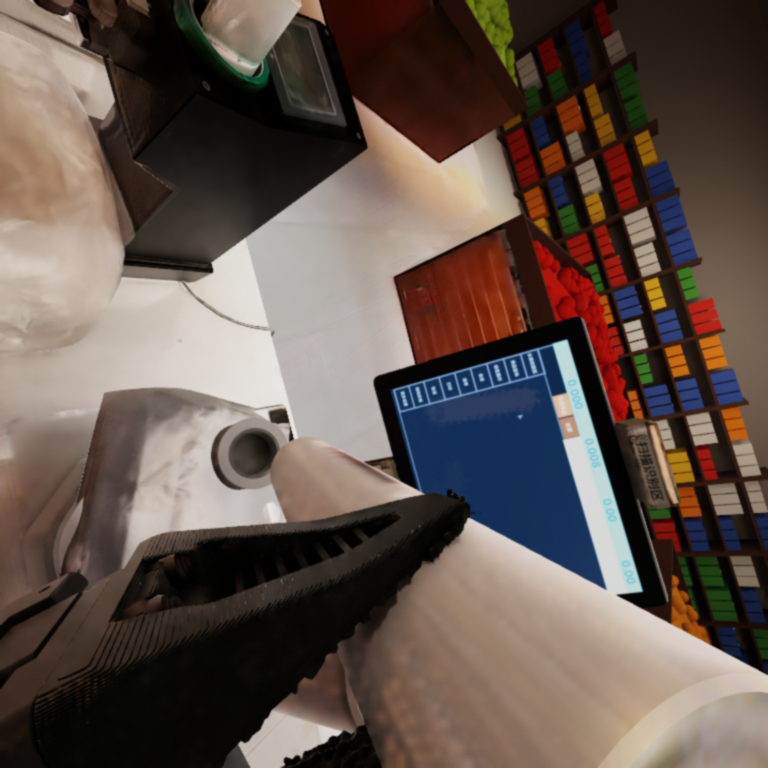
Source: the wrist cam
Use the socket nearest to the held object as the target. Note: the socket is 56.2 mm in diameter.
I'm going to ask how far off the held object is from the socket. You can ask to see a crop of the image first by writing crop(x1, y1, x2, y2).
crop(160, 330, 500, 670)
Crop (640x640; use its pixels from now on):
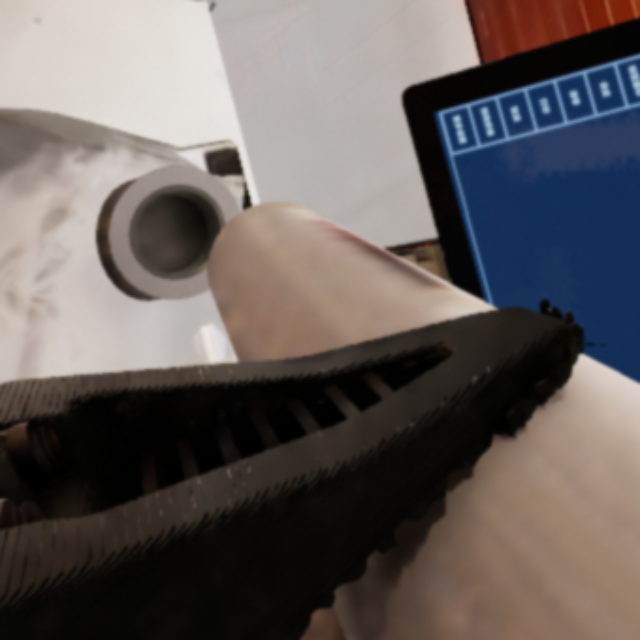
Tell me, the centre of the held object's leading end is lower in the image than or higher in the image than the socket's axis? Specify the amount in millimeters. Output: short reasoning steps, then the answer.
Leading end at [273, 264], socket at [178, 231]
Gap along the axis ≈ 228.9 mm
Pushed straight in, it lands at [159, 267]
Its miss has a component of 36.5 px down in the image
Scale that way ≈ 1.54 px/mm
Offset = 36.5 / 1.54 = 23.7 mm
Answer: Lower, 23.7 mm
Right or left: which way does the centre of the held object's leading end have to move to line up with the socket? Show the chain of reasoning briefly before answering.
Leading end at [273, 264], socket at [178, 231]
Gap along the axis ≈ 228.9 mm
Pushed straight in, it lands at [159, 267]
Its miss has a component of 17.2 px left
Scale that way ≈ 1.55 px/mm
Offset = 17.2 / 1.55 = 11.1 mm
Answer: Right
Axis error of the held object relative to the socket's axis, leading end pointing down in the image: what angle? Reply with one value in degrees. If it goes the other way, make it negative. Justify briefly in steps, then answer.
Leading end at [273, 264]
50 mm back along its center line: [295, 289]
If it were straight, that would be at [320, 263]
The difference has a component of 25.4 px down in the image
At about 2.9 px/mm, that's 25.4 / 2.9 = 8.8 mm
Its back end leans asin(8.8 / 50) = 10° that way, so its leading end points up in the image
Answer: -10
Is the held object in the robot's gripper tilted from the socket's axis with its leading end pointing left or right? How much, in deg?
Right, 10°
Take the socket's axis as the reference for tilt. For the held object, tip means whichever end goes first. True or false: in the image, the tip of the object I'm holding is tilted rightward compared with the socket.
True
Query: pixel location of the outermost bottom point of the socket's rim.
[175, 274]
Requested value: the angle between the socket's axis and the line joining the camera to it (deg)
13°
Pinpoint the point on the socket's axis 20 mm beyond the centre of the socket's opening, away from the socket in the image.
[185, 230]
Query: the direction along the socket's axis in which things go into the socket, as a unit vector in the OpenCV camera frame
[-0.49, 0.18, 0.85]
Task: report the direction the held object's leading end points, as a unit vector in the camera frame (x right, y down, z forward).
[-0.33, 0.02, 0.94]
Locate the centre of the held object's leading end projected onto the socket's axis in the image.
[301, 207]
